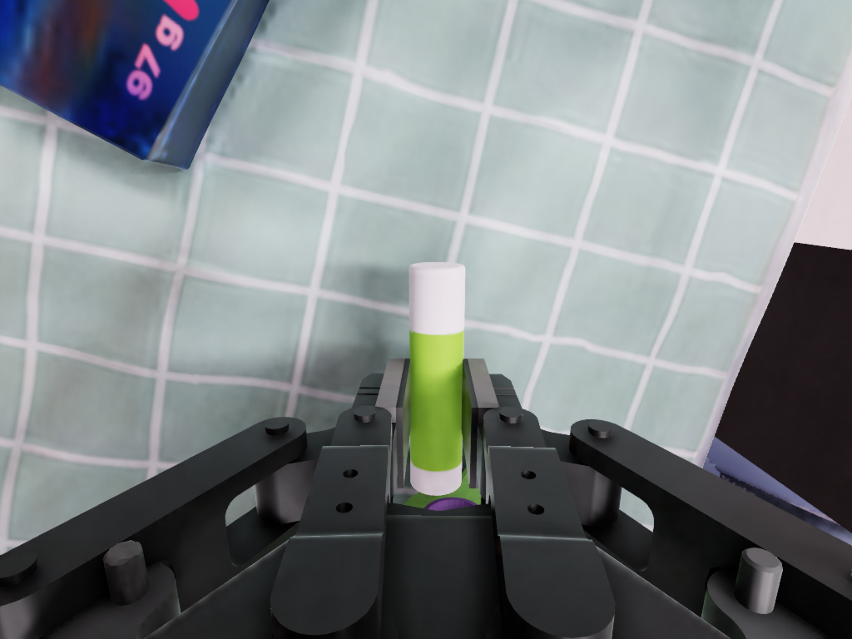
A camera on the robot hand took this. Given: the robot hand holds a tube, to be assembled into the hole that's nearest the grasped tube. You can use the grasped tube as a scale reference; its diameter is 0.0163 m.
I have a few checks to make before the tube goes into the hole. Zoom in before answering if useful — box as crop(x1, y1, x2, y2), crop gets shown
crop(260, 270, 560, 570)
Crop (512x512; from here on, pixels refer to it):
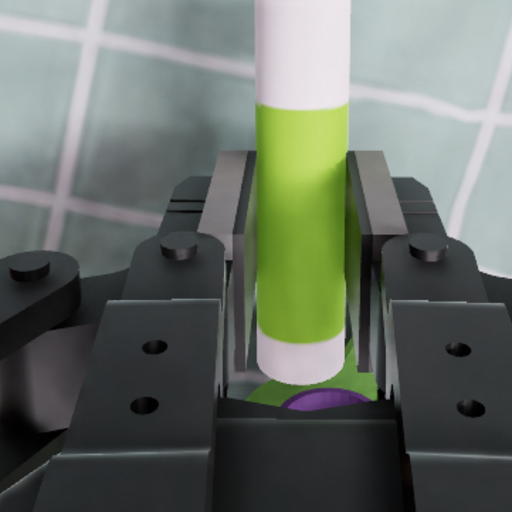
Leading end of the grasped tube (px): (300, 362)
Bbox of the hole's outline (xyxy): [282, 391, 378, 452]
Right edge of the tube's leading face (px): (344, 363)
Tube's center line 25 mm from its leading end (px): (301, 237)
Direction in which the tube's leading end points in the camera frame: [0.00, 0.97, 0.22]
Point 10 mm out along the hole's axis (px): (331, 371)
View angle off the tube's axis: 60°

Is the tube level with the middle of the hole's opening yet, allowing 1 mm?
No
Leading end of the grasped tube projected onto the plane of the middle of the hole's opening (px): (300, 396)
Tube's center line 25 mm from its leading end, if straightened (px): (301, 239)

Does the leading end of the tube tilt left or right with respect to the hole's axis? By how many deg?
0°

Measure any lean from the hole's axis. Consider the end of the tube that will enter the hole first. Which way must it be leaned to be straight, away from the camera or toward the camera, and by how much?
Away from the camera, 2°

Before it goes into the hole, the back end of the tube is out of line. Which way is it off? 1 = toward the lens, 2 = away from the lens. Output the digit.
2

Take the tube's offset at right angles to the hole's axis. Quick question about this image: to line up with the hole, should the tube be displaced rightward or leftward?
It should be displaced rightward.

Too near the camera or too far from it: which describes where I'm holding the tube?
Too far from it.
